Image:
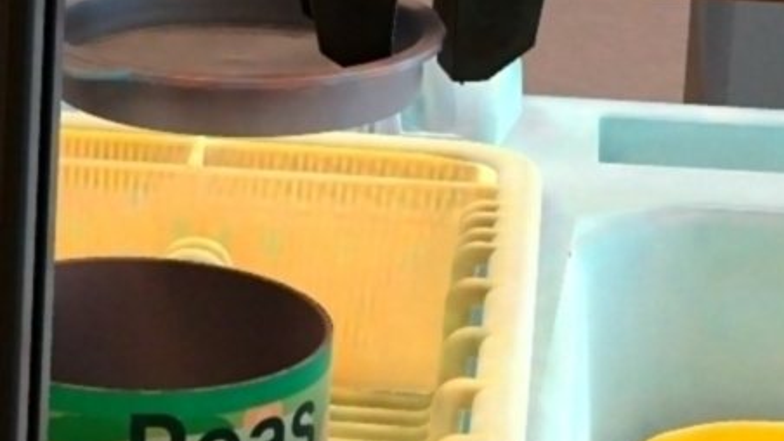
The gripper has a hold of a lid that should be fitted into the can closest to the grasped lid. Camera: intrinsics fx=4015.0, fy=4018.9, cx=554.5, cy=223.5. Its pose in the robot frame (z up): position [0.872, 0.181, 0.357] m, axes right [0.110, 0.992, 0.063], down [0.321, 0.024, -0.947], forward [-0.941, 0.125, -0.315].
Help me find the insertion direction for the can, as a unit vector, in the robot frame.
[0.00, 0.00, -1.00]
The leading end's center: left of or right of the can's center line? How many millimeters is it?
Right, 14.7 mm
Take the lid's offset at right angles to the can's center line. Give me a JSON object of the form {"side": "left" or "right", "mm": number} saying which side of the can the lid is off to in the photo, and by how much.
{"side": "right", "mm": 14.7}
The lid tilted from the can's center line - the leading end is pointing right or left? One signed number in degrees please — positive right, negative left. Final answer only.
1
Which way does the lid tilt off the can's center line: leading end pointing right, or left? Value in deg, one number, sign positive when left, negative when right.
-1
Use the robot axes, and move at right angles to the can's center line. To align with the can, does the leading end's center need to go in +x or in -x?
-x
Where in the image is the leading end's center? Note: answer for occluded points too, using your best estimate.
(236, 84)
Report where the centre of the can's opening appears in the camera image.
(136, 322)
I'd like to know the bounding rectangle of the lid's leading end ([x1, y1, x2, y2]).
[50, 35, 422, 138]
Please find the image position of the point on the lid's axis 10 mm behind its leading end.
(237, 23)
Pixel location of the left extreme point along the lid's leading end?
(49, 80)
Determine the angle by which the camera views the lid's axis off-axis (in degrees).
74 degrees
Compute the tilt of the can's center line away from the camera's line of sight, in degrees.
70 degrees
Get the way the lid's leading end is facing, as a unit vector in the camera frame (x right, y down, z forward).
[-0.04, 0.95, 0.31]
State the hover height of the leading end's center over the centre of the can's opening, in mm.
41.4 mm
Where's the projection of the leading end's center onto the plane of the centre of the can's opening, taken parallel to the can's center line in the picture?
(227, 329)
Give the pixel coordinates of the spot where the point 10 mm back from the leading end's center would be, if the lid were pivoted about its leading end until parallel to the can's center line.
(239, 23)
